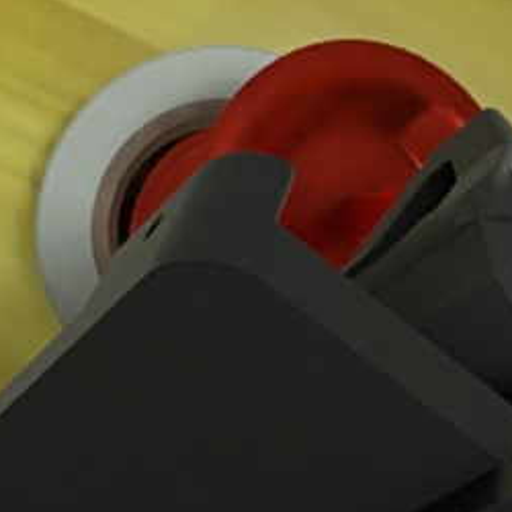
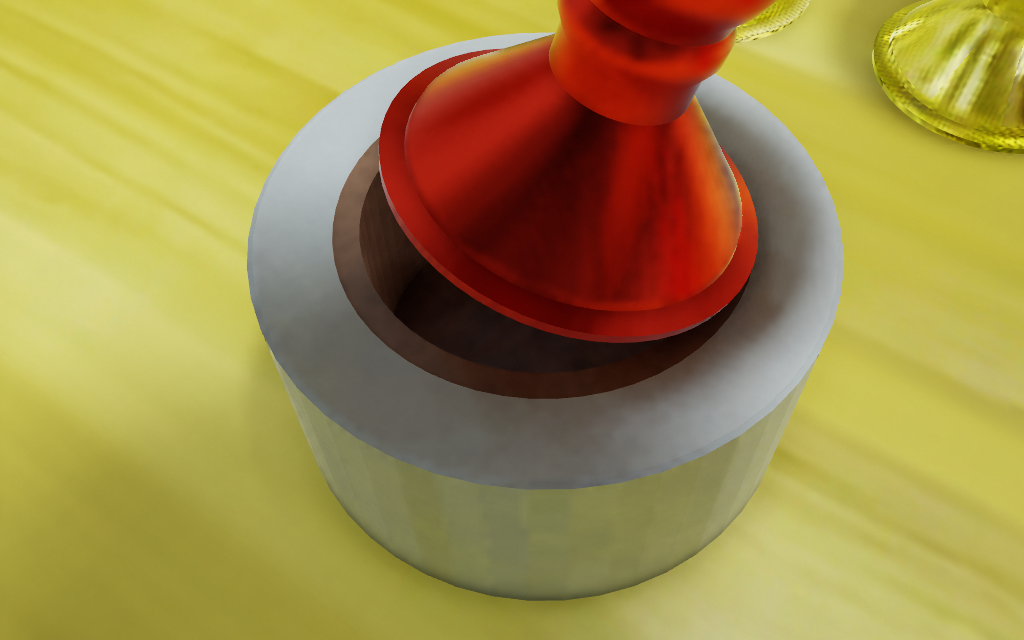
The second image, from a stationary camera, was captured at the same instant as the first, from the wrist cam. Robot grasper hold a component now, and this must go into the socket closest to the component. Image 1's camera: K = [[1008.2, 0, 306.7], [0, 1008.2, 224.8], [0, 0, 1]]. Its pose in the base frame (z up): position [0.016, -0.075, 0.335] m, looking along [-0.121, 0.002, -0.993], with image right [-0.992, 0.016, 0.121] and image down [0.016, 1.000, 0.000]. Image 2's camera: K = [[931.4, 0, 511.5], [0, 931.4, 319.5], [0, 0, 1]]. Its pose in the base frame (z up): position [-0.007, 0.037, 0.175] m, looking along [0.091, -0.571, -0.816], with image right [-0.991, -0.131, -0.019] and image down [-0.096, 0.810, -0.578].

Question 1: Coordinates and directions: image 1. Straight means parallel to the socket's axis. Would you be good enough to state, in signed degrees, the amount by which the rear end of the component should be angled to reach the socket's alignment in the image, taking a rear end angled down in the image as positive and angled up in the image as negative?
+5°
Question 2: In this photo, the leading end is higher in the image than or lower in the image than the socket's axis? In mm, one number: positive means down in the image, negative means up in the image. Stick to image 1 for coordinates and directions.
3
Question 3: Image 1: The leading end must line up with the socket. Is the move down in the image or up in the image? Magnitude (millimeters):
Up, 3 mm
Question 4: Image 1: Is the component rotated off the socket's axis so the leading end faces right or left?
Left
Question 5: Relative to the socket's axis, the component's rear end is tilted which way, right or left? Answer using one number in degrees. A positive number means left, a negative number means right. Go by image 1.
-16
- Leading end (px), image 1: (246, 242)
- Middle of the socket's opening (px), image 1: (225, 230)
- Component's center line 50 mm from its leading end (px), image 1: (320, 227)
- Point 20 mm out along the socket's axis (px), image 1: (229, 231)
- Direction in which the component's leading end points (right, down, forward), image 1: [-0.38, 0.09, 0.92]
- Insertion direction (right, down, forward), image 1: [-0.12, 0.00, 0.99]
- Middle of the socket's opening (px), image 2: (542, 217)
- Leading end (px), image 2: (571, 184)
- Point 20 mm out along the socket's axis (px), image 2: (543, 134)
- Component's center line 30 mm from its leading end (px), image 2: (638, 34)
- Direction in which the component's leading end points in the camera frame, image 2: [-0.26, 0.59, 0.76]
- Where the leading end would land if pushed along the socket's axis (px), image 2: (569, 233)
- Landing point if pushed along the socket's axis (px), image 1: (244, 241)
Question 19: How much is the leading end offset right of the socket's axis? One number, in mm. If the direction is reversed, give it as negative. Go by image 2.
5
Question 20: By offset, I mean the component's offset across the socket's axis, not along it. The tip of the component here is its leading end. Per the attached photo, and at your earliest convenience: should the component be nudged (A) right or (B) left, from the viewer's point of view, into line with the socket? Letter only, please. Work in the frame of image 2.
B
